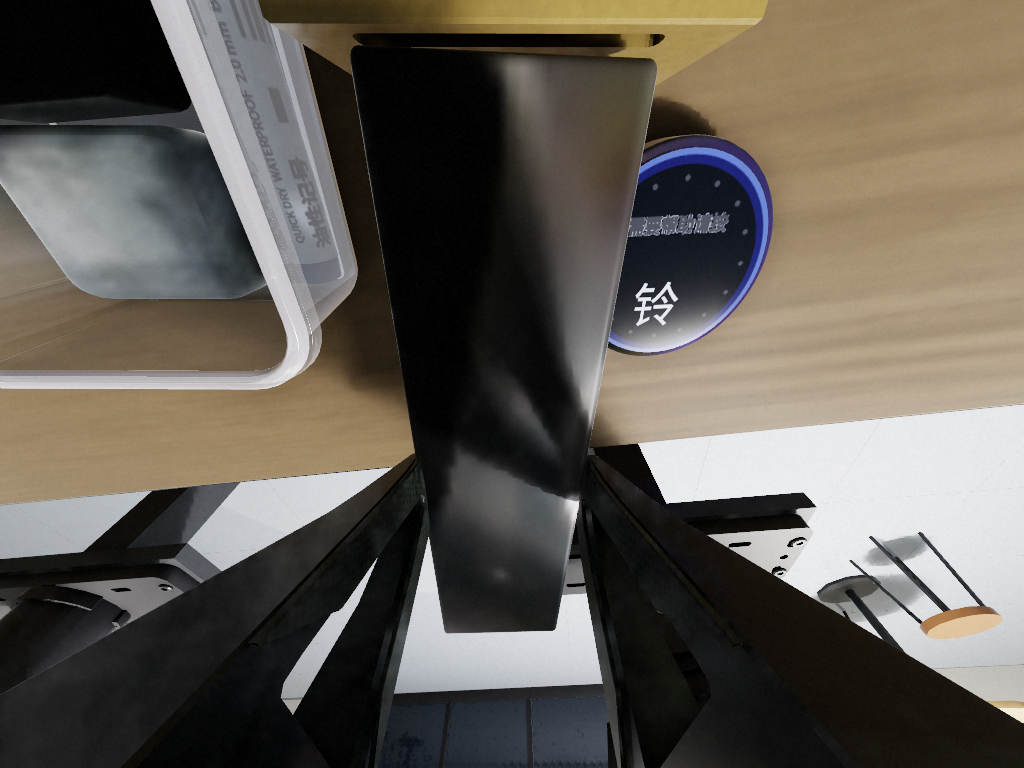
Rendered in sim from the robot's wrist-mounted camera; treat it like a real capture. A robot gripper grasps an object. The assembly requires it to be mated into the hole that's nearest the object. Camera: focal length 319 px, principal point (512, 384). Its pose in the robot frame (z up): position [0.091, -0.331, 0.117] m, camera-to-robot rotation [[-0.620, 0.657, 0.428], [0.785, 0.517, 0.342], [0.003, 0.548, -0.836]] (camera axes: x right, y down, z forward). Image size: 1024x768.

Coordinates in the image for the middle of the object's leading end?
(506, 54)

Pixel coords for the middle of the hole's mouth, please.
(509, 40)

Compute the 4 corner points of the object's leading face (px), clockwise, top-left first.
(344, 40), (663, 54), (650, 66), (357, 53)

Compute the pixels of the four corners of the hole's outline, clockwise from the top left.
(347, 33), (669, 33), (654, 47), (363, 46)

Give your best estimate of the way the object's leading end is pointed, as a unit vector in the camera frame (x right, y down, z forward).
[0.02, -0.87, -0.49]

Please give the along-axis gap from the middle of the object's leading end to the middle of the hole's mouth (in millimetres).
2.3

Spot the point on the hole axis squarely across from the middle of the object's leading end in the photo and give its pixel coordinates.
(509, 60)

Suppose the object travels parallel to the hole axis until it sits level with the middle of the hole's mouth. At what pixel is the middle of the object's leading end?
(506, 33)

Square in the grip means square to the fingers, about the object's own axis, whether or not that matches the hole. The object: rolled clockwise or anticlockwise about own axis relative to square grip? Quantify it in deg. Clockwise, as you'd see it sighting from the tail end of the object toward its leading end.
1° clockwise

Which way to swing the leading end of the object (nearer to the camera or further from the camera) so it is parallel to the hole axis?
nearer

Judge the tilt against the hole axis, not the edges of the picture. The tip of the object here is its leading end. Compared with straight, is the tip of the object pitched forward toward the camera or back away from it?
The tip is pitched back away from the camera.

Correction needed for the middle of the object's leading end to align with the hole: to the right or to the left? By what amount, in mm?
0.4 mm right

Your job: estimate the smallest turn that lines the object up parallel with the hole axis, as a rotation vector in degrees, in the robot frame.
[-2, 3, 1]

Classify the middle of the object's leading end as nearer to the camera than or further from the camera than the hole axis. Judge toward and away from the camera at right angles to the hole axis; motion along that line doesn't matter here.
nearer

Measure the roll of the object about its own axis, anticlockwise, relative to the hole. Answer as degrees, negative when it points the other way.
-2

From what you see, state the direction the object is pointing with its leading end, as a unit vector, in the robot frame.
[-0.80, -0.60, -0.07]

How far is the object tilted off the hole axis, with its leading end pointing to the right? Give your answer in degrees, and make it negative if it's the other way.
+1

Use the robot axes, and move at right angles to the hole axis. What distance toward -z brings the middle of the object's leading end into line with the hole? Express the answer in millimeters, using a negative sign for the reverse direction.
+3.1
